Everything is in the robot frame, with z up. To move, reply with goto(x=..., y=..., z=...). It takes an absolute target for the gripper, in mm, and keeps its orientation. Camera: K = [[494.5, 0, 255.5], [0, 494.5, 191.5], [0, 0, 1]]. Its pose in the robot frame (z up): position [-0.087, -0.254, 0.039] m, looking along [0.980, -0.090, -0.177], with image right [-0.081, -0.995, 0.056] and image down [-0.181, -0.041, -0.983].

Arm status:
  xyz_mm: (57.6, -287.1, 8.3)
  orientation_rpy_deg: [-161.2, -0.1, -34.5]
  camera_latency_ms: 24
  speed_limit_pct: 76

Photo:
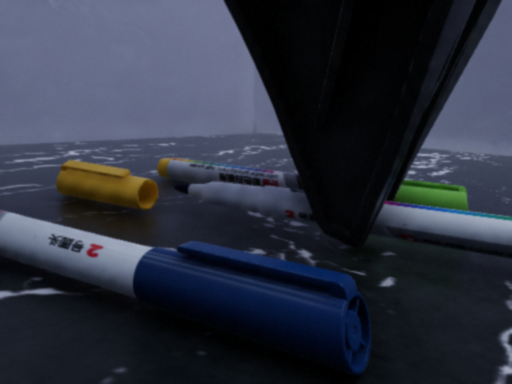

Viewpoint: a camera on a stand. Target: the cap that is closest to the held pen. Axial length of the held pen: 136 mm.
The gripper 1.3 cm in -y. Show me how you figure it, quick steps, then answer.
Now at (57.6, -287.1, 8.3)
Move by (0.0, -13.0, 0.0)
x: 57.6 + 0.0 = 57.6
y: -287.1 - 13.0 = -300.1
z: 8.3 + 0.0 = 8.3
So: goto(x=57.6, y=-300.1, z=8.3)
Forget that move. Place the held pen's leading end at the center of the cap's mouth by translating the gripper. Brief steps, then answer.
Now at (57.6, -287.1, 8.3)
Move by (-6.7, 8.5, -1.8)
x: 57.6 - 6.7 = 50.9
y: -287.1 + 8.5 = -278.6
z: 8.3 - 1.8 = 6.5
So: goto(x=50.9, y=-278.6, z=6.5)
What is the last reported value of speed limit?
76%
